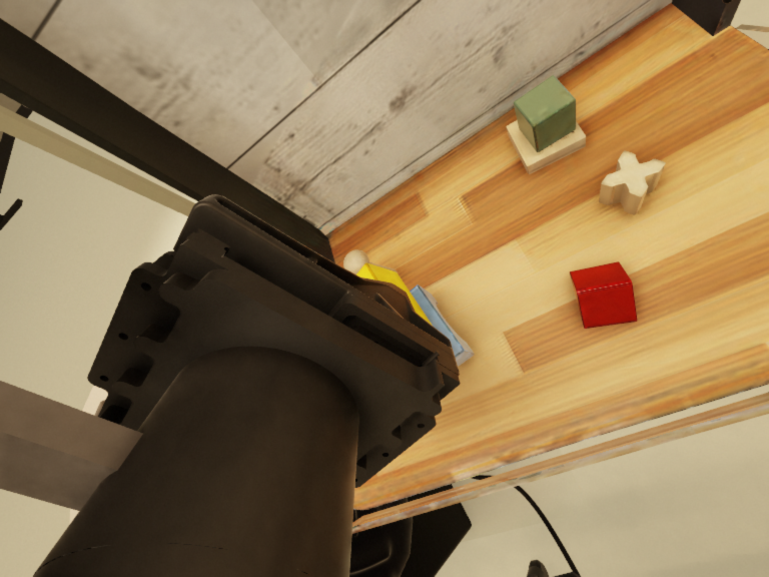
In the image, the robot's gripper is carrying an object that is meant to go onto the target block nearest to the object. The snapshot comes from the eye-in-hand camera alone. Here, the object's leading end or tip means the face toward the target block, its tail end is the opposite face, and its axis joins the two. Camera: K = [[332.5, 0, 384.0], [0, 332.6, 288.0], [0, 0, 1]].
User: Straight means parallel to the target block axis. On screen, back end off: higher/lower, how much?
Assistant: Lower, 8.1°

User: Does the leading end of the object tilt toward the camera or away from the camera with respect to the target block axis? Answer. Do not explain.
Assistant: toward

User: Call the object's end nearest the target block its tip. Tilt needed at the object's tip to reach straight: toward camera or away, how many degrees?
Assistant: Away, 11.5°

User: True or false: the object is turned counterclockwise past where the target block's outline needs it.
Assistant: True

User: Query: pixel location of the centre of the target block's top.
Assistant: (423, 327)

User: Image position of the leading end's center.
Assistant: (404, 319)

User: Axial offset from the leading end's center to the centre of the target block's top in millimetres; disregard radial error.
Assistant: 32.7 mm

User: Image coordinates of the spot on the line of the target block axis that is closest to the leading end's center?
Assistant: (403, 319)

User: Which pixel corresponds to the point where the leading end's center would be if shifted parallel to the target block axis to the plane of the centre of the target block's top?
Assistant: (423, 327)

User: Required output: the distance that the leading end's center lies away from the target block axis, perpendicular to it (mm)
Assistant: 0.5 mm
